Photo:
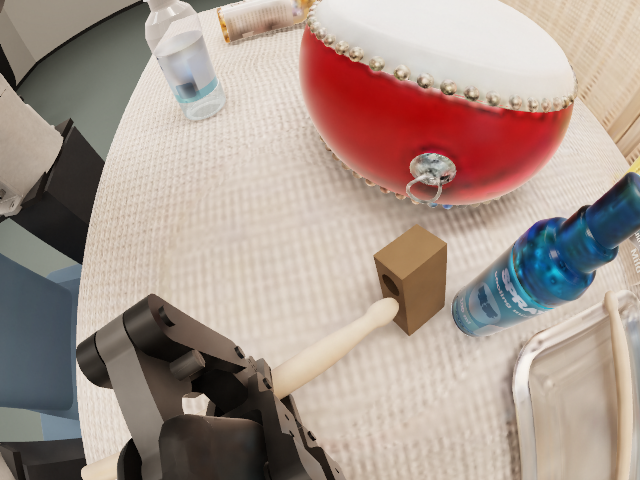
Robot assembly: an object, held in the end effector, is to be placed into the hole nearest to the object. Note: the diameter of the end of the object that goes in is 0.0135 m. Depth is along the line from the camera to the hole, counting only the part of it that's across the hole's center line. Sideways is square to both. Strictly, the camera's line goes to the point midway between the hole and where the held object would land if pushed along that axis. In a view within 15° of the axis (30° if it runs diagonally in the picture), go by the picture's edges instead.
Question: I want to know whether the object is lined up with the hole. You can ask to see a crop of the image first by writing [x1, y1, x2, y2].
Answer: [310, 270, 450, 410]
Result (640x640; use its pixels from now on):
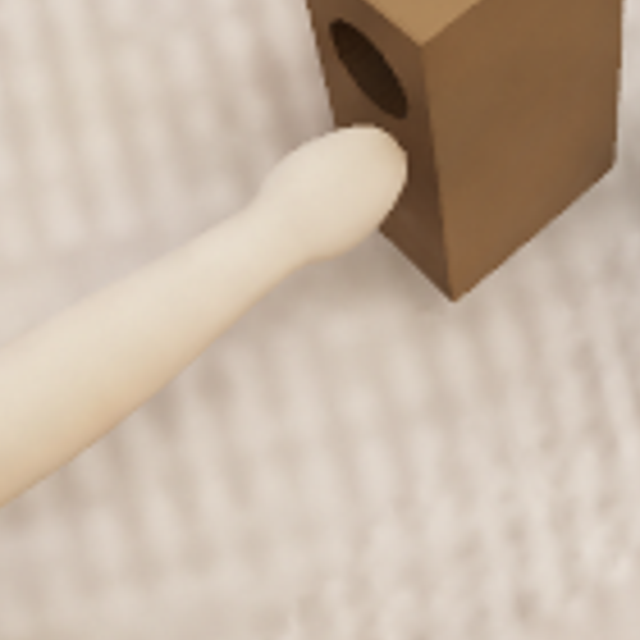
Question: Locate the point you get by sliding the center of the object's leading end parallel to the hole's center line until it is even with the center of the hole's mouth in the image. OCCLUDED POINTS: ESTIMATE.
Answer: [410, 132]
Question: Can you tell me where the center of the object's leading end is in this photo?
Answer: [394, 145]
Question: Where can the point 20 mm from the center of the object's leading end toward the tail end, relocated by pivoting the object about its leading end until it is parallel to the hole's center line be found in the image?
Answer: [262, 245]
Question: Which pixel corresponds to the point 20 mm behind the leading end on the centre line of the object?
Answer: [262, 245]
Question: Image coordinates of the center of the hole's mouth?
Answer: [368, 69]
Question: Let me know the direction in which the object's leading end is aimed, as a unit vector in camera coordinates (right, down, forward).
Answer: [0.82, -0.53, 0.22]
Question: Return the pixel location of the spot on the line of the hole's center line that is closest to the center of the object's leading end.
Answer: [352, 82]
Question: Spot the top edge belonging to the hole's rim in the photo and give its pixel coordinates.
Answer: [332, 21]
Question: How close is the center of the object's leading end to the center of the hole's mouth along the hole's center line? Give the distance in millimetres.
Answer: 2.5 mm
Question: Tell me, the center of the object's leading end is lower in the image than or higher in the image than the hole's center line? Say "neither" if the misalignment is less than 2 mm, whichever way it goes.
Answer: lower
